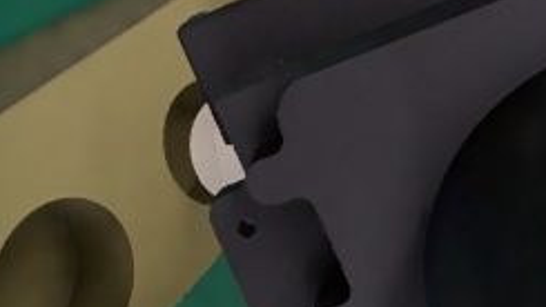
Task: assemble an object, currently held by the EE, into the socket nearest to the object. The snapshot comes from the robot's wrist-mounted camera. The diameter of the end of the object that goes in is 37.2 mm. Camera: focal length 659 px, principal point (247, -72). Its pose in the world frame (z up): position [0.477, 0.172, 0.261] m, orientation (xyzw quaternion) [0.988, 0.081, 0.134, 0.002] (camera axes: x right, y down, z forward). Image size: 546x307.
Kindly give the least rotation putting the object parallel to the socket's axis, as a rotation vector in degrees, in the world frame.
[1, -1, 0]
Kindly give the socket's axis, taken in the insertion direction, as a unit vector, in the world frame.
[-0.36, -0.41, -0.84]
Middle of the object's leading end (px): (228, 146)
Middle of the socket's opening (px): (215, 139)
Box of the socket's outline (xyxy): [163, 77, 261, 205]
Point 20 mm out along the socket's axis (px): (255, 132)
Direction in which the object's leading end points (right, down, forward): [-0.65, 0.33, 0.69]
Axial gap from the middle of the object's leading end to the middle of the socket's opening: 9.1 mm
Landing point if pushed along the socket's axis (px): (210, 149)
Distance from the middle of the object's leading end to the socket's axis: 3.5 mm
